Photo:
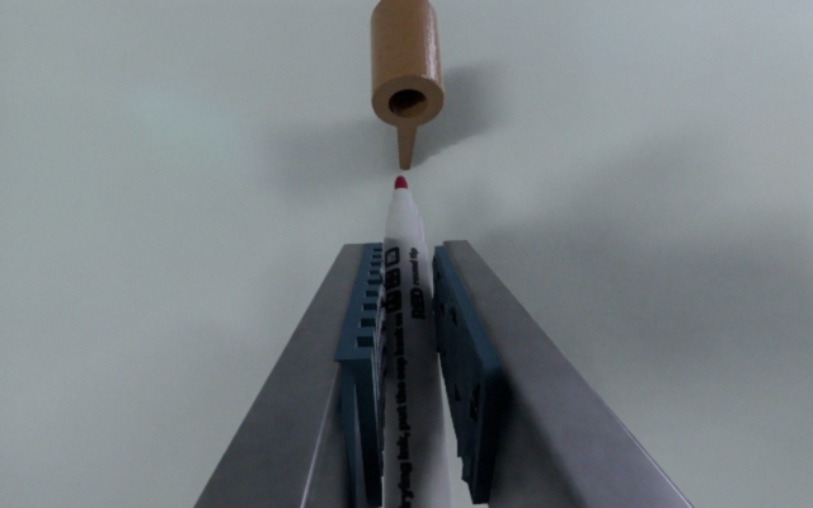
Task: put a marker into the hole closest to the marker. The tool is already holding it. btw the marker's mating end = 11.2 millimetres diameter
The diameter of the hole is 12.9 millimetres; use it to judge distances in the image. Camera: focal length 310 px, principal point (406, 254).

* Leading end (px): (400, 176)
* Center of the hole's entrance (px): (408, 104)
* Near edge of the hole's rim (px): (407, 89)
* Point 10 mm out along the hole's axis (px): (409, 130)
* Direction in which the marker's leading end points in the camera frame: [-0.05, -0.86, 0.51]
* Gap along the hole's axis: 0.0244 m
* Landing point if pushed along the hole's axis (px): (397, 111)
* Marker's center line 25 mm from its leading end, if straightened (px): (403, 253)
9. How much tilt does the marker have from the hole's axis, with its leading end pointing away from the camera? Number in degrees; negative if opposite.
+16
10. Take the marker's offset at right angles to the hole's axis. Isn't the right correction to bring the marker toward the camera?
Yes
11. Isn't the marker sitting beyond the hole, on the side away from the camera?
Yes
